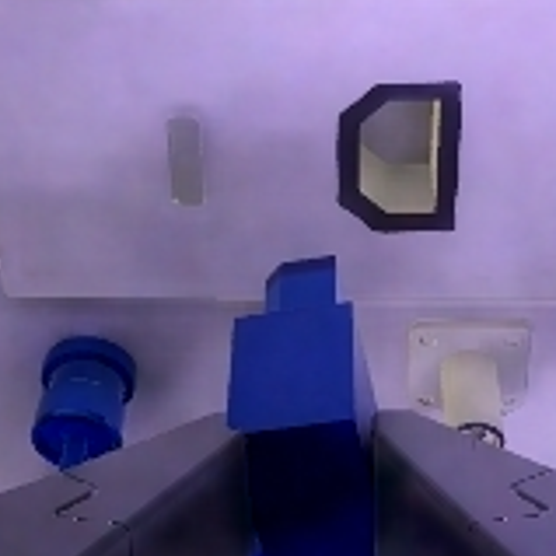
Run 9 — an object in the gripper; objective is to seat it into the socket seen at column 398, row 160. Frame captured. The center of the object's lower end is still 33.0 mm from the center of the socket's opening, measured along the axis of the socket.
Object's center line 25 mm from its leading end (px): [311, 491]
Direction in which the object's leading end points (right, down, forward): [0.03, -0.59, 0.80]
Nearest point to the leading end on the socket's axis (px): [406, 338]
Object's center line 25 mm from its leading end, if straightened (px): [308, 495]
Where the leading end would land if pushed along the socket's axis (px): [318, 141]
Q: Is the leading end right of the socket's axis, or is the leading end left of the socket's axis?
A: Left
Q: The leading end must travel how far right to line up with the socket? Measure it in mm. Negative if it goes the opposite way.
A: 10
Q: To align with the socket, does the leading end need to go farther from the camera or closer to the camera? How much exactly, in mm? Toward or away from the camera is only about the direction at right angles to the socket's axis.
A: Farther, 3 mm
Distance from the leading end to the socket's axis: 11 mm
